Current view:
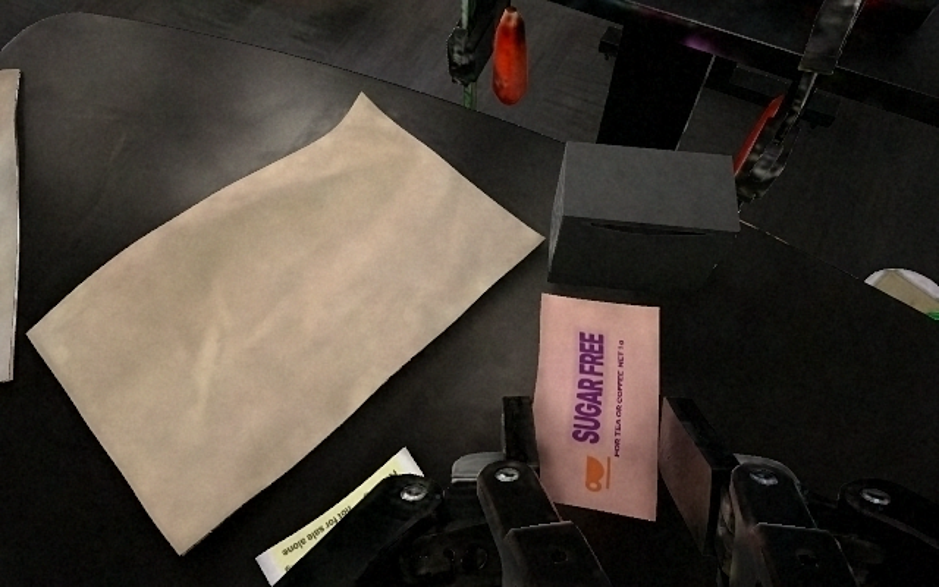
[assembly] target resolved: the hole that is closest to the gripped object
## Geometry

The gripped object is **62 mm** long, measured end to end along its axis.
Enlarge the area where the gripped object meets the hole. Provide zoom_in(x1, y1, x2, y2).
zoom_in(370, 107, 850, 587)
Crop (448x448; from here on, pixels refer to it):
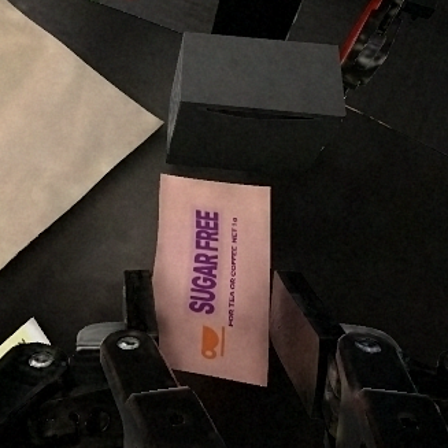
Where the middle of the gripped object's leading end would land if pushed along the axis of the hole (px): [215, 112]
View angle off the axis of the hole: 56 degrees
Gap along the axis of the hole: 26.8 mm
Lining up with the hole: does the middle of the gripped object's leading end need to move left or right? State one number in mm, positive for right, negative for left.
14.4
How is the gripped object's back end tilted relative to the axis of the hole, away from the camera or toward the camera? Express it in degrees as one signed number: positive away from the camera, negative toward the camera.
1
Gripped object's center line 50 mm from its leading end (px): [207, 335]
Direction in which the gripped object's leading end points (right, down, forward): [0.13, -0.88, 0.45]
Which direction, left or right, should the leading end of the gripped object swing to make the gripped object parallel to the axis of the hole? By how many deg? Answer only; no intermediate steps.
Left, 2 degrees
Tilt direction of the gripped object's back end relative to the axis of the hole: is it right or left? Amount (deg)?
Left, 2 degrees
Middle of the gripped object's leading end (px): [214, 180]
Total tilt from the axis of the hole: 2 degrees
